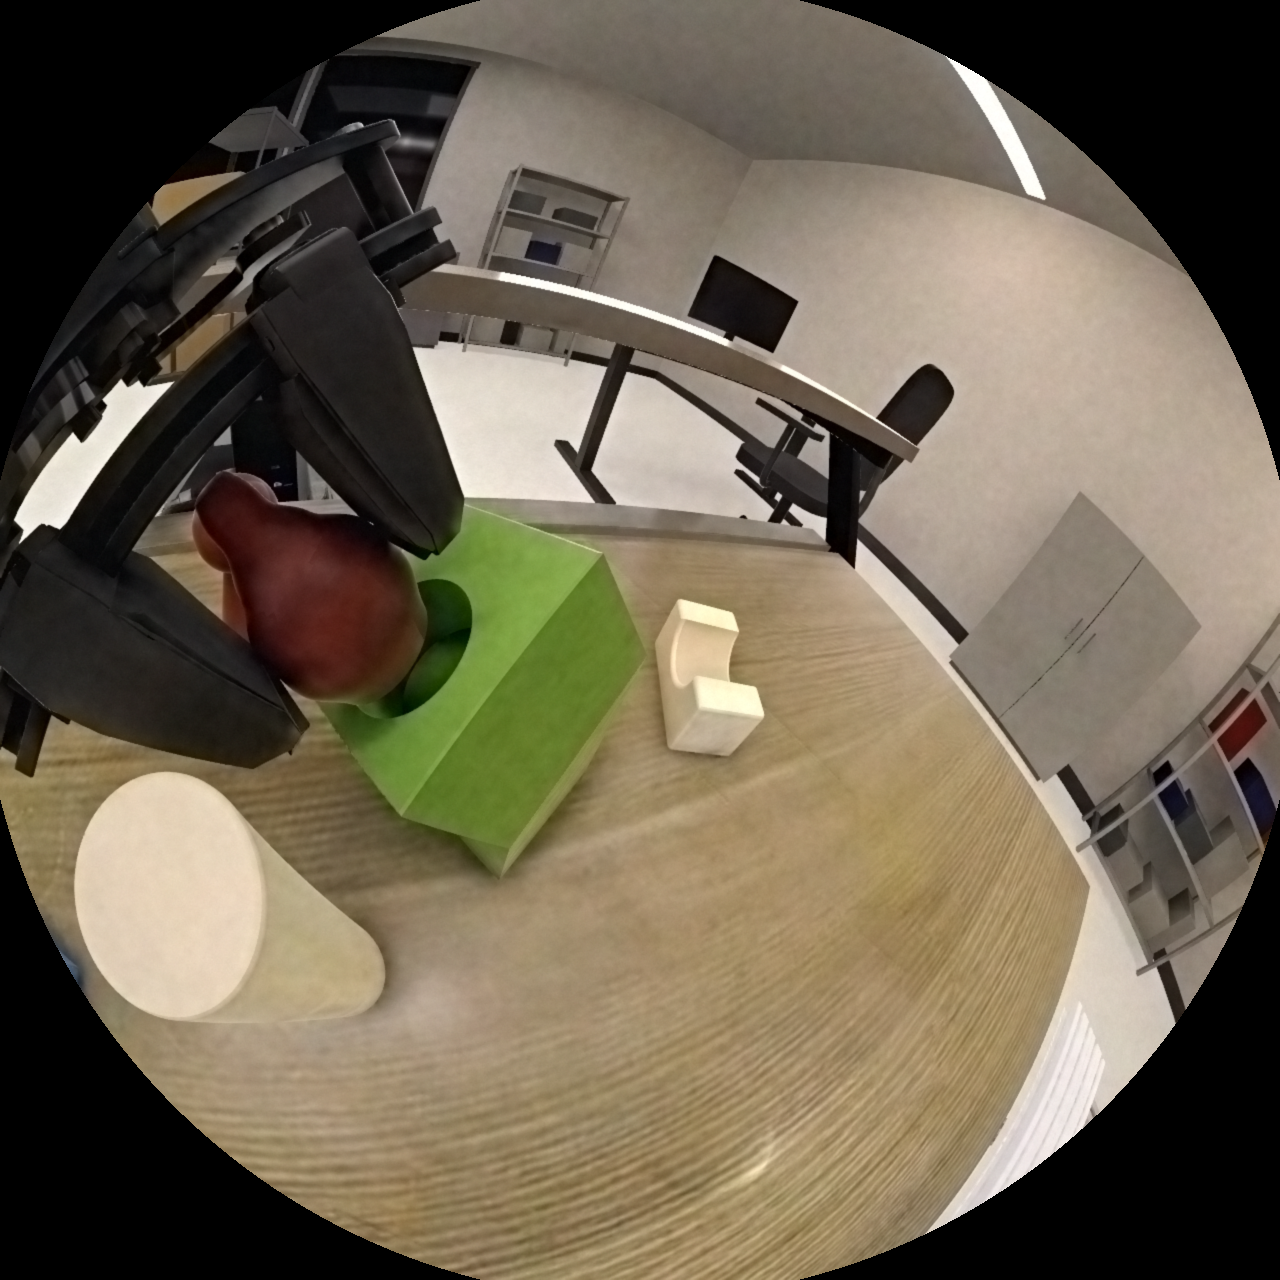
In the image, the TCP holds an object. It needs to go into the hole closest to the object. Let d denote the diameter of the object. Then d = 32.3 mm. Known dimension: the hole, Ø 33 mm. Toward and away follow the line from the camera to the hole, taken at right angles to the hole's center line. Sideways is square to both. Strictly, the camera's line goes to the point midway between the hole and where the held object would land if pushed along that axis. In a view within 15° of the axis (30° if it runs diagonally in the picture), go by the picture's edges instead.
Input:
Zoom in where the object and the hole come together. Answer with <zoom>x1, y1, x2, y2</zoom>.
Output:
<zoom>120, 400, 560, 840</zoom>
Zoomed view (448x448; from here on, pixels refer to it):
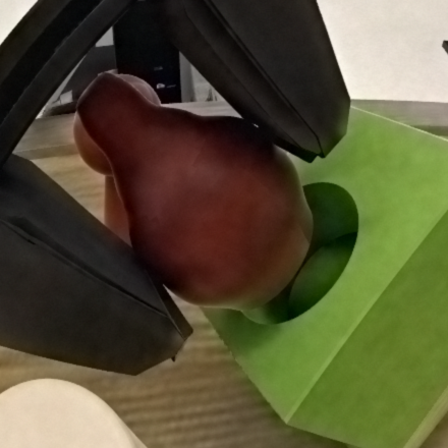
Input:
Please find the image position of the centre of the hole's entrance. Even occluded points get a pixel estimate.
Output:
[290, 248]
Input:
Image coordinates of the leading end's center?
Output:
[262, 250]
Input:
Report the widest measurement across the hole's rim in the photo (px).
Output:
161 px
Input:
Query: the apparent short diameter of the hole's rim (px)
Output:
100 px
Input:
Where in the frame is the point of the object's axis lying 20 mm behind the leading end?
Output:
[191, 189]
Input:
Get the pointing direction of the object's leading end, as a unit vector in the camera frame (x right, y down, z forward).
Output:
[0.24, 0.51, 0.83]
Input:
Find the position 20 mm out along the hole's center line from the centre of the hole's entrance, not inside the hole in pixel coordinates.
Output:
[226, 189]
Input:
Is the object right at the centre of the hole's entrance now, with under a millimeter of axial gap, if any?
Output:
No
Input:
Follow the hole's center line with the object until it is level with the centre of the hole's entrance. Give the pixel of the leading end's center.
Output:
[278, 264]
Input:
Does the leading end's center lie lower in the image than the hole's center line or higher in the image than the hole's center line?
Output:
Lower
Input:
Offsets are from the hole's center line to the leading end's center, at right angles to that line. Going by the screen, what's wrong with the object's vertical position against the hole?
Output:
It's low
